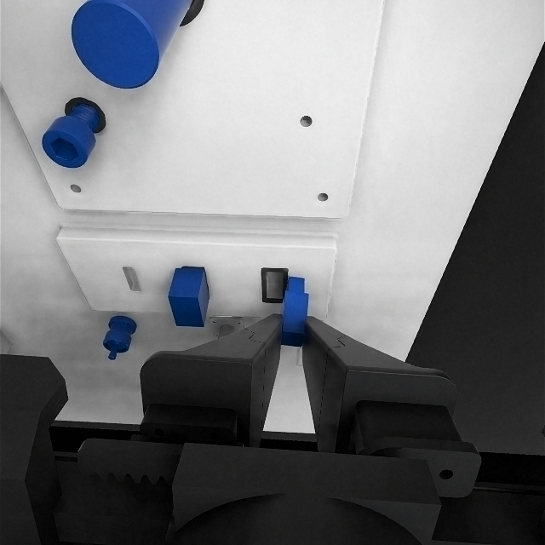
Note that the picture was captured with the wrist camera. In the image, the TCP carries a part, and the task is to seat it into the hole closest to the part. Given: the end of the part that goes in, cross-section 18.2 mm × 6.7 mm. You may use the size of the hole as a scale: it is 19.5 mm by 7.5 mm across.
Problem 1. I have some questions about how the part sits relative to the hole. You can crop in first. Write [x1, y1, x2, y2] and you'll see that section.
[240, 240, 360, 360]
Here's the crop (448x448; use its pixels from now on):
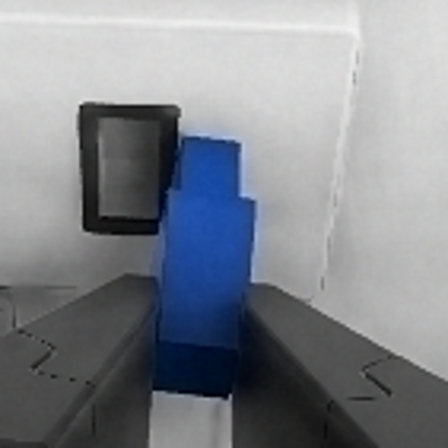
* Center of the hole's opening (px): [128, 172]
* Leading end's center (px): [198, 189]
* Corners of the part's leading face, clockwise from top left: [182, 134], [240, 141], [213, 239], [159, 233]
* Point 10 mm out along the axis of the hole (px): [124, 239]
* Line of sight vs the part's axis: 49.5°
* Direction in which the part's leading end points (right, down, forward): [0.05, -0.73, 0.68]
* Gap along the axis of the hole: 2 mm
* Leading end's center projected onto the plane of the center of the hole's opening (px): [199, 173]

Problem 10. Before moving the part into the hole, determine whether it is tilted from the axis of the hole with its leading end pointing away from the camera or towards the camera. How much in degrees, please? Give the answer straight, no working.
Away, 1.2°

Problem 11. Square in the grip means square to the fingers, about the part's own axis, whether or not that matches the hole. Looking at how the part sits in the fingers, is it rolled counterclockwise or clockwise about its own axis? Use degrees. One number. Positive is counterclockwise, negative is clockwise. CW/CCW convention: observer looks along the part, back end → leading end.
-5.8

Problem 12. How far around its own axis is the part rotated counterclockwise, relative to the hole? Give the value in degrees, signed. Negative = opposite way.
-7.2

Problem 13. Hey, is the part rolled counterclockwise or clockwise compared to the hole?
Clockwise

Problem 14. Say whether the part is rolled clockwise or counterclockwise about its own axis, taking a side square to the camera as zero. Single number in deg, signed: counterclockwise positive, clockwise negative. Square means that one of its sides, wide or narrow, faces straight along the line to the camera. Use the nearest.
-8.3

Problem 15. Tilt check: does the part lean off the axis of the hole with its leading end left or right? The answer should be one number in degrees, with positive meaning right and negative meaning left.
0.0
